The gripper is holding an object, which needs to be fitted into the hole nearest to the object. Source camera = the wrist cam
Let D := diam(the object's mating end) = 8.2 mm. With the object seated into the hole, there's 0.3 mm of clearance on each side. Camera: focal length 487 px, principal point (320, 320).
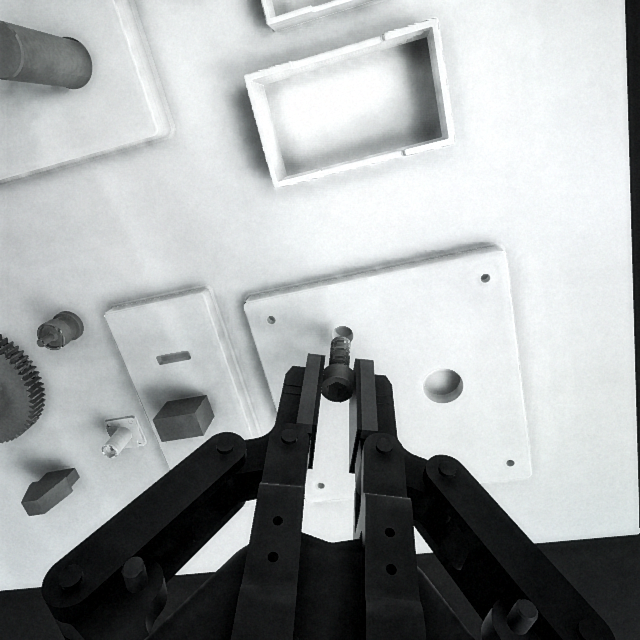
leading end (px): (340, 343)
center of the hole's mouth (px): (342, 335)
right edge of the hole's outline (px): (352, 337)
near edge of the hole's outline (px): (344, 326)
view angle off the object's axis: 37.3°
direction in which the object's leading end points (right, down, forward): [0.08, -0.56, 0.82]
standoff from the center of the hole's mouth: 8 mm
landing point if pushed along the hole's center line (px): (342, 335)

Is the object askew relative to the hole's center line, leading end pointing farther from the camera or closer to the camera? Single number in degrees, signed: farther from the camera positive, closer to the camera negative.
-12.2

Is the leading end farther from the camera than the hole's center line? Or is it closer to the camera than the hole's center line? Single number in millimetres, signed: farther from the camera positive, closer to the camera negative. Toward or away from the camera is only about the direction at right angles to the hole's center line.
0
